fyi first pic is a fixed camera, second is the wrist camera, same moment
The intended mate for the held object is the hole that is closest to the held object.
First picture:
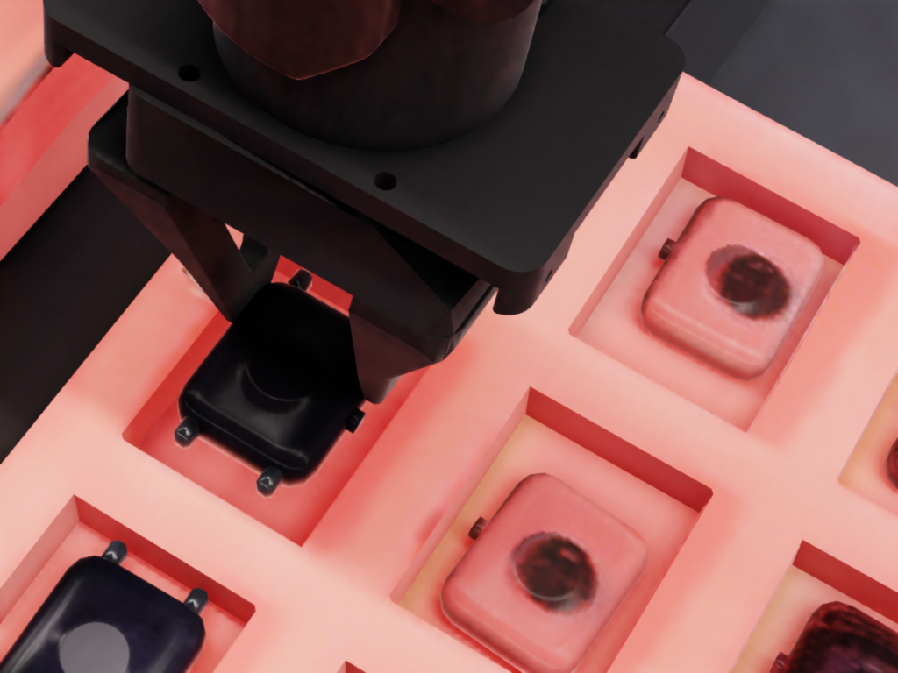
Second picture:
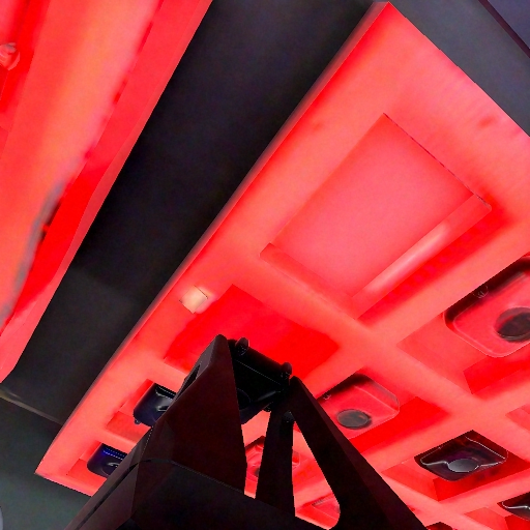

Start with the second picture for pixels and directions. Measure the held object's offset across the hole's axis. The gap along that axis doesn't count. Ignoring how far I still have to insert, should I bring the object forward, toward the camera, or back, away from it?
I should bring it forward.
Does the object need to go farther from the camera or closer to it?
Closer to the camera, by 5 mm.
